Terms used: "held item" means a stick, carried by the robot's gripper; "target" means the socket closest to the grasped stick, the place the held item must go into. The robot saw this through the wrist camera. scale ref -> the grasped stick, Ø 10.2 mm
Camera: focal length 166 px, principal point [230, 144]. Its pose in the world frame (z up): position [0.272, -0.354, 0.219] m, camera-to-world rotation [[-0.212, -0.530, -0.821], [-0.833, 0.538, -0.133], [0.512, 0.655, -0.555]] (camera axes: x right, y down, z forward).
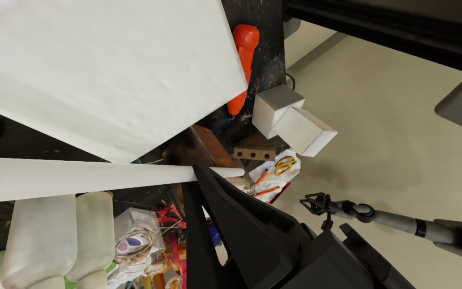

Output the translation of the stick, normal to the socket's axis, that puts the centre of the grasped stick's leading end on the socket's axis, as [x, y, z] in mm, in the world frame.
[0.2, -4.7, 3.0]
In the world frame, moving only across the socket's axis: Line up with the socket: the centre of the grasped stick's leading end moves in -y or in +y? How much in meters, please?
Unclear from this view: probably between 0.0120 m -y and 0.0020 m -y. A closer look or another angle would help.
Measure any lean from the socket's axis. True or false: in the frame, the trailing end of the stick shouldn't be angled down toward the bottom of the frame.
False
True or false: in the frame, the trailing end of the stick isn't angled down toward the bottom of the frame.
True
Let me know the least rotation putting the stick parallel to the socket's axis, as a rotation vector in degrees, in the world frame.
[5, -15, 4]
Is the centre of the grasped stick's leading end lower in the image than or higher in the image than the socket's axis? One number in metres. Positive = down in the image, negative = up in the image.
0.0008
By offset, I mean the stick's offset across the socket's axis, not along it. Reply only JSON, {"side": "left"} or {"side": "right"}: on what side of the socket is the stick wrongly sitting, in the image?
{"side": "left"}
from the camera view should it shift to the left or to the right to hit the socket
to the right
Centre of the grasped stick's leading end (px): [241, 172]
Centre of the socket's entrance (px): [253, 155]
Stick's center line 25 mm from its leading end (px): [235, 172]
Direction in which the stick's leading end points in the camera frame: [0.34, 0.15, 0.93]
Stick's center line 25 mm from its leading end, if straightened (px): [238, 177]
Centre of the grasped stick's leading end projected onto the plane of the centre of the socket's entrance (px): [250, 155]
